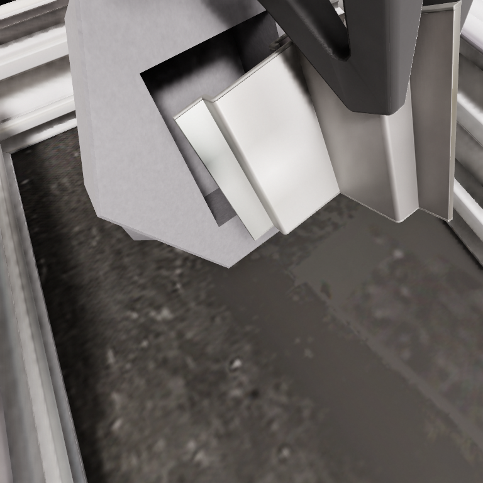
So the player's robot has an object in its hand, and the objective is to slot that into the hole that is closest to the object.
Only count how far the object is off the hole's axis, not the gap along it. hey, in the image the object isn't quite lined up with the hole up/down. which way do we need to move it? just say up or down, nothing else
up
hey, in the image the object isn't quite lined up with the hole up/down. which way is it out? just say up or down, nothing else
down
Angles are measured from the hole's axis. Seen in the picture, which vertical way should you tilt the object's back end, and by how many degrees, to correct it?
Up, 6°
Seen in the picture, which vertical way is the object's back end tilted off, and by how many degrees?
Down, 6°
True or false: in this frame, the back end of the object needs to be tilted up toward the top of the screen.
True
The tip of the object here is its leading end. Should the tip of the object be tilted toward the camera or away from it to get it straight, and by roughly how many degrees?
Toward the camera, 4°
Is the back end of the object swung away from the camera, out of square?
No
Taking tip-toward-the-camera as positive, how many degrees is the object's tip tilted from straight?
-4 degrees
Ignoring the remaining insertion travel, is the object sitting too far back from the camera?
Yes.
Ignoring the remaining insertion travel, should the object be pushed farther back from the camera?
No.
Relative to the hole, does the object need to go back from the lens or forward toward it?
Forward toward the lens, 9 mm.
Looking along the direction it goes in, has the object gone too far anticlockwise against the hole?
Yes
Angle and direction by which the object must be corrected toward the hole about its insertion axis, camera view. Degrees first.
8° clockwise
